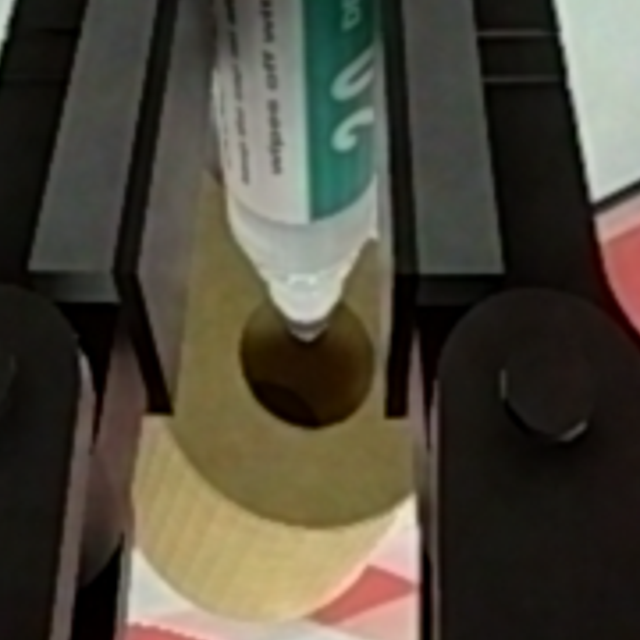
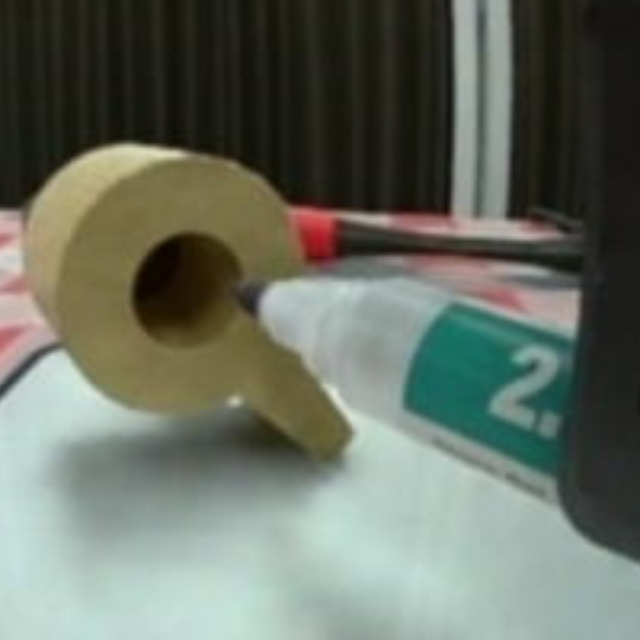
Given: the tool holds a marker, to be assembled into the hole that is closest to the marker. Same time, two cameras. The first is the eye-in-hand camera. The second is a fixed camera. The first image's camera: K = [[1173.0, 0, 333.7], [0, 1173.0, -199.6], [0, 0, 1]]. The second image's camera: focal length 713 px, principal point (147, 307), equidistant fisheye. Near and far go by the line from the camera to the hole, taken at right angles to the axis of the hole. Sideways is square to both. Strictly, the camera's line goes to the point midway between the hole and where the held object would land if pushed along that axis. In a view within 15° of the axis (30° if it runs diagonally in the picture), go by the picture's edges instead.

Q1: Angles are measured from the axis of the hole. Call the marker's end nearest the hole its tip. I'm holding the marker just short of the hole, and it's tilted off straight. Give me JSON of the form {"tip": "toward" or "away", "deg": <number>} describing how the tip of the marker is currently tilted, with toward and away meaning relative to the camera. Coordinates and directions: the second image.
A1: {"tip": "toward", "deg": 13}
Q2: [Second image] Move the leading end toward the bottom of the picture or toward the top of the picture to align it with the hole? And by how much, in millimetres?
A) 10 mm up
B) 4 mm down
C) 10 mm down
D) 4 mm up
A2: B
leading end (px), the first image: (307, 333)
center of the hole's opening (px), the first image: (308, 355)
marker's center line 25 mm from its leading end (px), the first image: (303, 215)
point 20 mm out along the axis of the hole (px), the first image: (344, 279)
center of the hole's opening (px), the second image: (189, 291)
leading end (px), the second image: (235, 289)
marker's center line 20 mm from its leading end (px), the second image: (340, 330)
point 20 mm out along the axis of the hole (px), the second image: (246, 328)
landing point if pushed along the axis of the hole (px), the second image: (204, 272)
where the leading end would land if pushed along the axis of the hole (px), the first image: (288, 374)
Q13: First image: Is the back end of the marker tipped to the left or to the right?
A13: left
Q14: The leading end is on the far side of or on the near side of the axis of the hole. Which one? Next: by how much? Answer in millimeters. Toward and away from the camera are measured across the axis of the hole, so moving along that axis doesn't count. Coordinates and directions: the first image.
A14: 3 mm to the near side
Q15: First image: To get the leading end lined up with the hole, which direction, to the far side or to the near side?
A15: far side
